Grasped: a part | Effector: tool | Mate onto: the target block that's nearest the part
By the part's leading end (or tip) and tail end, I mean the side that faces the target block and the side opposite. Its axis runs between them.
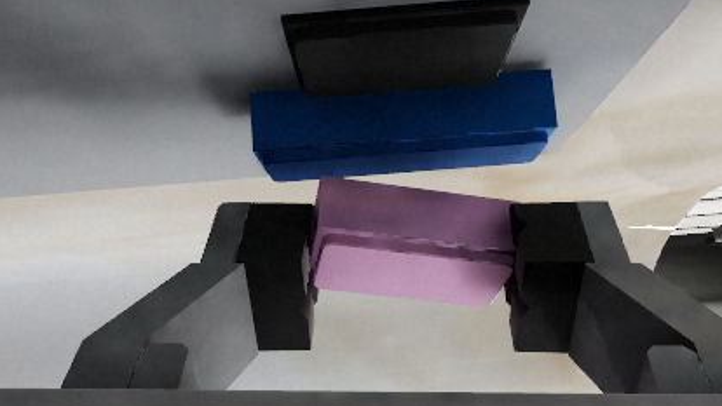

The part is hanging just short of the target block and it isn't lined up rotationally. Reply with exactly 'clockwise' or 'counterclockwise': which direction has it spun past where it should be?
clockwise
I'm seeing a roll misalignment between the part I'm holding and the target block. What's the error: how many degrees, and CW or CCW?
12° CW
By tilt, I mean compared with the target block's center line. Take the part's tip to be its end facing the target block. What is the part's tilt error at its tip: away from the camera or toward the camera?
The tip is off by 26° away from the camera.
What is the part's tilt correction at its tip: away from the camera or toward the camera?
The tip needs 26° toward the camera.
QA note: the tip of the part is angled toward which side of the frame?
Right
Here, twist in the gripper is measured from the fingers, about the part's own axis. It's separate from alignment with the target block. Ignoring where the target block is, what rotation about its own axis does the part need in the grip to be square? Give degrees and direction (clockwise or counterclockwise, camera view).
13° counterclockwise
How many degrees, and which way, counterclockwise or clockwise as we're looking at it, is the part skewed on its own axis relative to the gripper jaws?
13 degrees clockwise
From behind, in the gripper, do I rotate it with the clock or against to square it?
against
